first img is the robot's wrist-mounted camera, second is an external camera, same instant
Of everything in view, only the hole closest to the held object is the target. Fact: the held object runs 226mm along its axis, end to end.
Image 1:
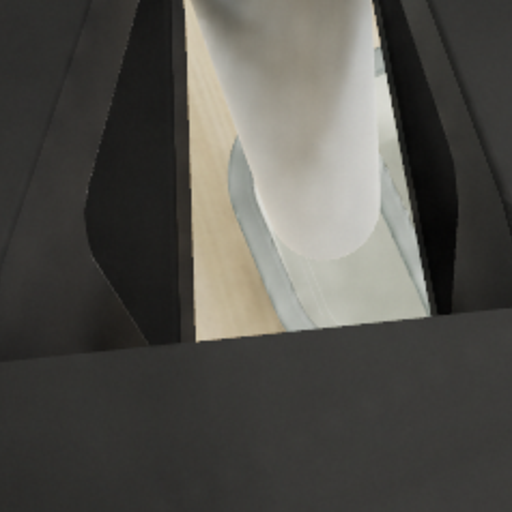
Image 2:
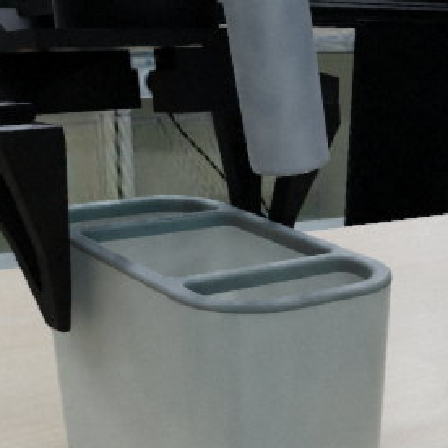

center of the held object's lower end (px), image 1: (324, 208)
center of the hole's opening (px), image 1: (329, 229)
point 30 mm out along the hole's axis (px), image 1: (325, 213)
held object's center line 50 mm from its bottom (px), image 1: (307, 124)
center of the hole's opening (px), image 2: (291, 278)
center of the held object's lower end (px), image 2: (290, 166)
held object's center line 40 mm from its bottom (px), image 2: (270, 30)
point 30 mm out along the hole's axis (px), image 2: (292, 185)
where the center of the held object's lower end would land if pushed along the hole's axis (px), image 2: (289, 278)
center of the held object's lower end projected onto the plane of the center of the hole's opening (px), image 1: (329, 227)
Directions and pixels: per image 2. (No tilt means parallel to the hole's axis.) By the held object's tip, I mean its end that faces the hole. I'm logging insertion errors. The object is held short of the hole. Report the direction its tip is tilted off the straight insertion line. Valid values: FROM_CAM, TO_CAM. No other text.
FROM_CAM
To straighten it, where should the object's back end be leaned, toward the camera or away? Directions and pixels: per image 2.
It should be leaned away from the camera.
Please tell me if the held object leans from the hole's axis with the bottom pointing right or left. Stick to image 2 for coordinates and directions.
right
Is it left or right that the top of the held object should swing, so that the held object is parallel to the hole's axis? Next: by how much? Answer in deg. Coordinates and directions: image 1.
right, 1°
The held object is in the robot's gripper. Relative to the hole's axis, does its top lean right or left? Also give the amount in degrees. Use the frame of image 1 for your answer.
left, 1°
